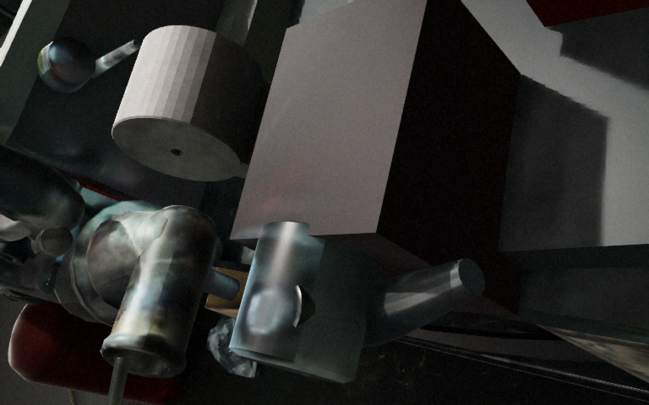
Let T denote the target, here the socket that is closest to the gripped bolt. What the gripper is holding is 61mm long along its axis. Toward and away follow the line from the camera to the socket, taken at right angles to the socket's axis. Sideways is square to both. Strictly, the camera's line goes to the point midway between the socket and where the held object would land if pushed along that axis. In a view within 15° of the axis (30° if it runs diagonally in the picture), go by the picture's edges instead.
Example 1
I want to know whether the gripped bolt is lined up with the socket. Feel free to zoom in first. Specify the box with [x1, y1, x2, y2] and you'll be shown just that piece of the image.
[0, 15, 390, 405]
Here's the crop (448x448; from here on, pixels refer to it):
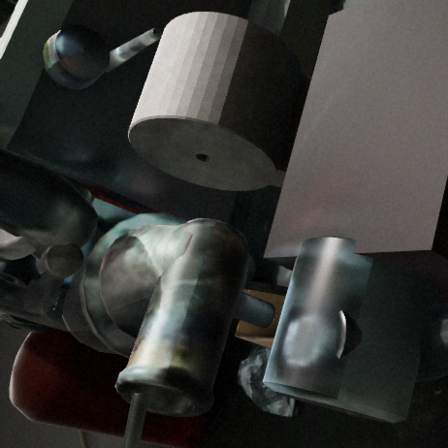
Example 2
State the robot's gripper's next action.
Tilt the gripped bolt's tail end 5° to the left, pivoting on its leading end. Move the gripped bolt 2 mm to the left. Then push it straight in.
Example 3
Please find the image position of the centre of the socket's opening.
(203, 158)
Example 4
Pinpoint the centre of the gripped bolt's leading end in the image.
(141, 393)
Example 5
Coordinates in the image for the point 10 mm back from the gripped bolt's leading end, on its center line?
(133, 432)
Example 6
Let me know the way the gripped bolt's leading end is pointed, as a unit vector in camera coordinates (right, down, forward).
[0.08, -0.94, 0.33]
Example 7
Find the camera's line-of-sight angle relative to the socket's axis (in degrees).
66°
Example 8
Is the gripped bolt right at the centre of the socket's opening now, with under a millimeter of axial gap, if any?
No
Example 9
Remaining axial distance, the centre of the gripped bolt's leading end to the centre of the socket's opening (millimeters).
72 mm
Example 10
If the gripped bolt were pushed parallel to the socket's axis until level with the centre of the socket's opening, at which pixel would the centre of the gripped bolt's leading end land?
(209, 159)
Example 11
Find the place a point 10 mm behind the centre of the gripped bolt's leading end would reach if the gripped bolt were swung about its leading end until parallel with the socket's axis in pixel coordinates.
(129, 432)
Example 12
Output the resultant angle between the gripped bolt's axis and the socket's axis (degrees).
6°
